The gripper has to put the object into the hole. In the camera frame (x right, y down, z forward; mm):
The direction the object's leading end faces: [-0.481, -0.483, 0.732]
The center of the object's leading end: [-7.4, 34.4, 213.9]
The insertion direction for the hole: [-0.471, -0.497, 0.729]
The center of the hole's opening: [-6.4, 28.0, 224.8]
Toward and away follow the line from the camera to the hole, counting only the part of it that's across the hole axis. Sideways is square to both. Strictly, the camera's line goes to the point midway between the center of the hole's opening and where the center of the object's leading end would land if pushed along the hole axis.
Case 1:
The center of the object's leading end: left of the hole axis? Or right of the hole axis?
Left
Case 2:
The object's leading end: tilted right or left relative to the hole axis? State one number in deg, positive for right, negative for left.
-1
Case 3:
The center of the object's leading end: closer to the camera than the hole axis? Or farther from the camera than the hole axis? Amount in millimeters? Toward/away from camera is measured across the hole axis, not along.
3.7 mm closer
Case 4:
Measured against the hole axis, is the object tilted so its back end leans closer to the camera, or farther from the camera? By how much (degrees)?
0 degrees
